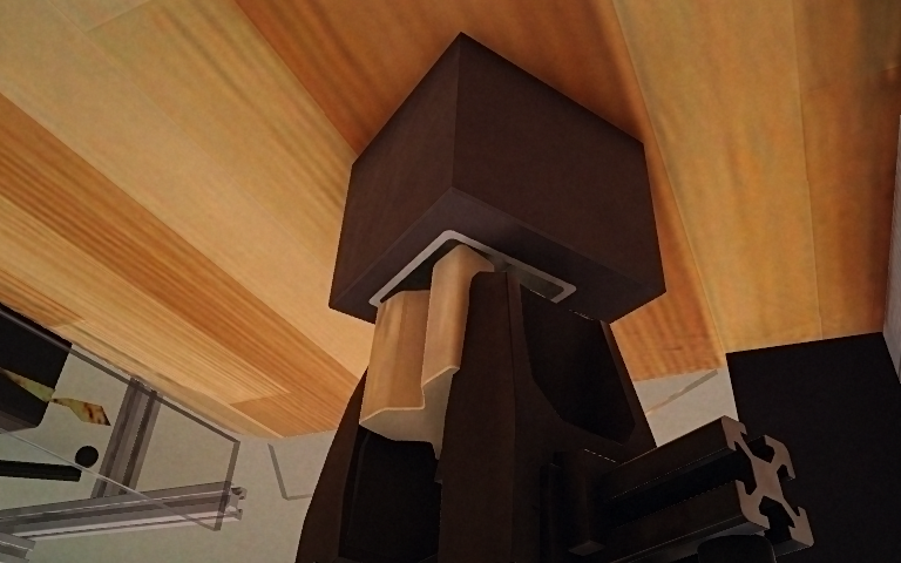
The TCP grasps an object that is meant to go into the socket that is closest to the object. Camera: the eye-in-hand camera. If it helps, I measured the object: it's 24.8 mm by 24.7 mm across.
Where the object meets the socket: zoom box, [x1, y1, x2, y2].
[290, 130, 620, 460]
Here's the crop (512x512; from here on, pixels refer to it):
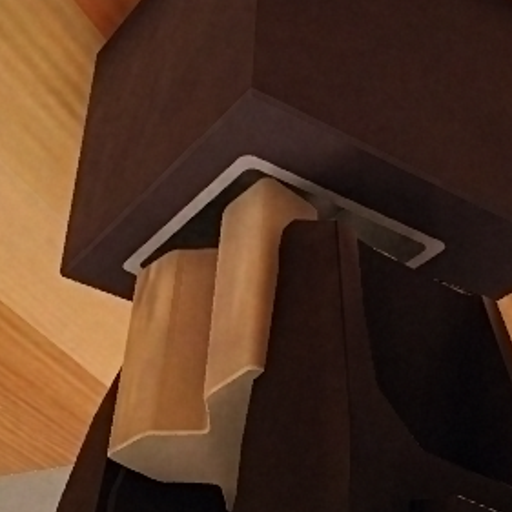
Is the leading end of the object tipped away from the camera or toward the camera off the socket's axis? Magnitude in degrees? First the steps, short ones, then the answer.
Leading end at (276, 275)
10 mm back along its center line: (272, 344)
If it were straight, that would be at (273, 349)
The difference has a component of 5.0 px toward the camera
At about 4.21 px/mm, that's 5.0 / 4.21 = 1.2 mm
Its back end leans asin(1.2 / 10) = 7° that way, so its leading end points away from the camera
So: Away, 7°
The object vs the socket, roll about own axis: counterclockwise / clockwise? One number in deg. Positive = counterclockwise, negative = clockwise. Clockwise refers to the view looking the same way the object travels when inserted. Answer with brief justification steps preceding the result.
Across its leading end, its midline runs from (195, 226) to (350, 319)
Matched to the socket, that would run from (188, 232) to (357, 314)
So it's rolled about 6° clockwise
So: -6
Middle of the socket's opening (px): (278, 257)
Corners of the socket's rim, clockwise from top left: (134, 267), (249, 165), (430, 247), (301, 330)
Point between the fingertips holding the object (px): (275, 333)
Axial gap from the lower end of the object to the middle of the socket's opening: 2.8 mm
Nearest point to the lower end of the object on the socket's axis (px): (278, 277)
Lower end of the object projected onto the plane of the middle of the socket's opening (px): (276, 255)
